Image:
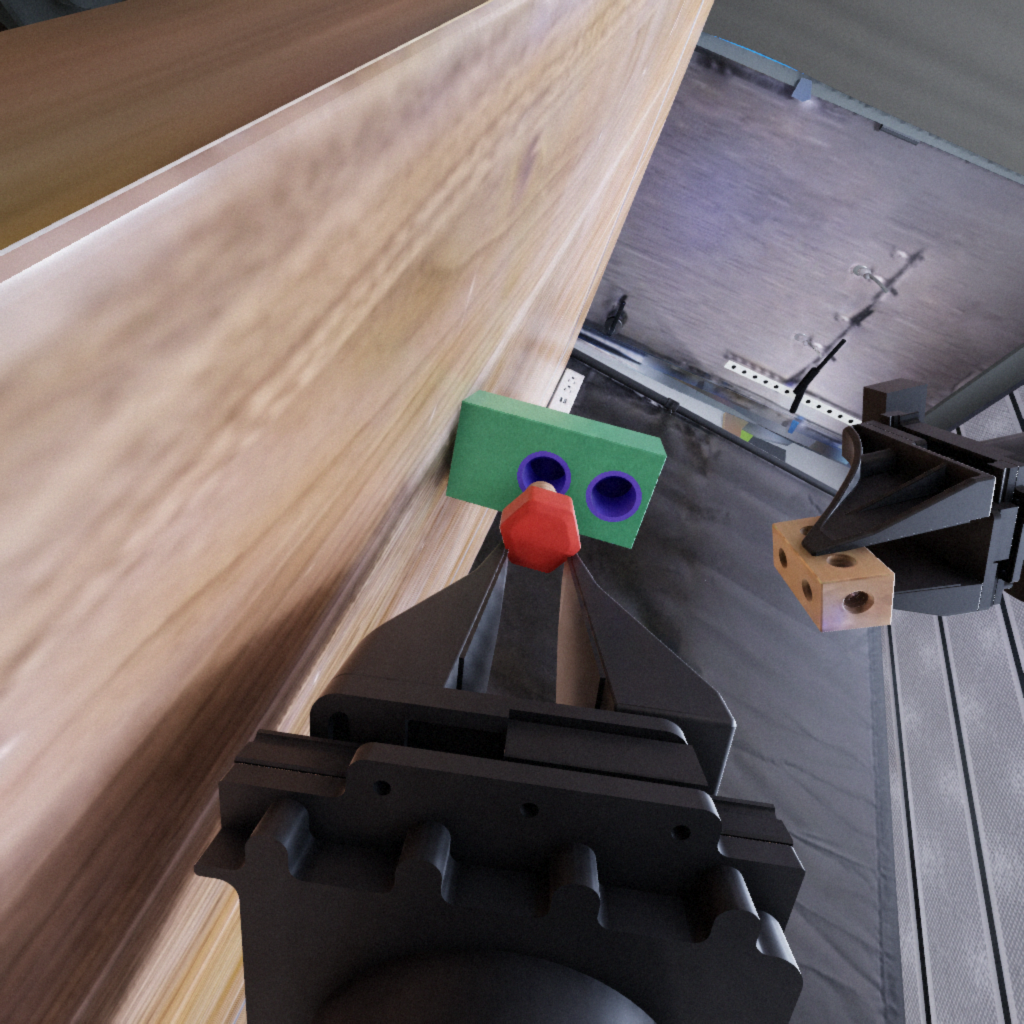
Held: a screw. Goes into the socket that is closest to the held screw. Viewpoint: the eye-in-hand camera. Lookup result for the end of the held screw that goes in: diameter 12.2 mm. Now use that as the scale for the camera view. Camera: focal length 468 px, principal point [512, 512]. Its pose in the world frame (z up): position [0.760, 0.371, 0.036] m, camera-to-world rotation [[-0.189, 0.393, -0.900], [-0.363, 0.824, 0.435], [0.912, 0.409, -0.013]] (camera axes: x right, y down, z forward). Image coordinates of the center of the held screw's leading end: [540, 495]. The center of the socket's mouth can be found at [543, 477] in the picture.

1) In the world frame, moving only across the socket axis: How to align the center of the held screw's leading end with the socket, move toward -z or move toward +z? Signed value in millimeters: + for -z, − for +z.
1.6

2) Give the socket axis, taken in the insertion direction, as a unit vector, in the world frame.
[-1.00, 0.00, 0.00]

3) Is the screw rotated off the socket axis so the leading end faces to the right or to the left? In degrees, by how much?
8° left

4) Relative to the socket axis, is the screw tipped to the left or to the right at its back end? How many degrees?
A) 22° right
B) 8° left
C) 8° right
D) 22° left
C

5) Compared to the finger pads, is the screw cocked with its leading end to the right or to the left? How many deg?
2° left

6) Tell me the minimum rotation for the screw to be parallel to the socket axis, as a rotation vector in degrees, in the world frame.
[0, 8, 1]

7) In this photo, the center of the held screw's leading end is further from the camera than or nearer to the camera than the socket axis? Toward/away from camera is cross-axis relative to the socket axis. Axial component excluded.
further

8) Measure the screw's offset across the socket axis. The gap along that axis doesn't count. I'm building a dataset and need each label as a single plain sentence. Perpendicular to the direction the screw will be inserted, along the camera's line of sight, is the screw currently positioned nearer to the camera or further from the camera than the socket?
It is positioned further from the camera.
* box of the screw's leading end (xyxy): [524, 480, 557, 510]
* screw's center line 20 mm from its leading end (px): [540, 518]
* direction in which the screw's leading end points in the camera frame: [0.06, -0.42, 0.90]
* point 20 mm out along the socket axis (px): [536, 496]
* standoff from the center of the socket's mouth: 7.2 mm
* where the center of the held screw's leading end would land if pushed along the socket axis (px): [543, 488]
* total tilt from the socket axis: 8°
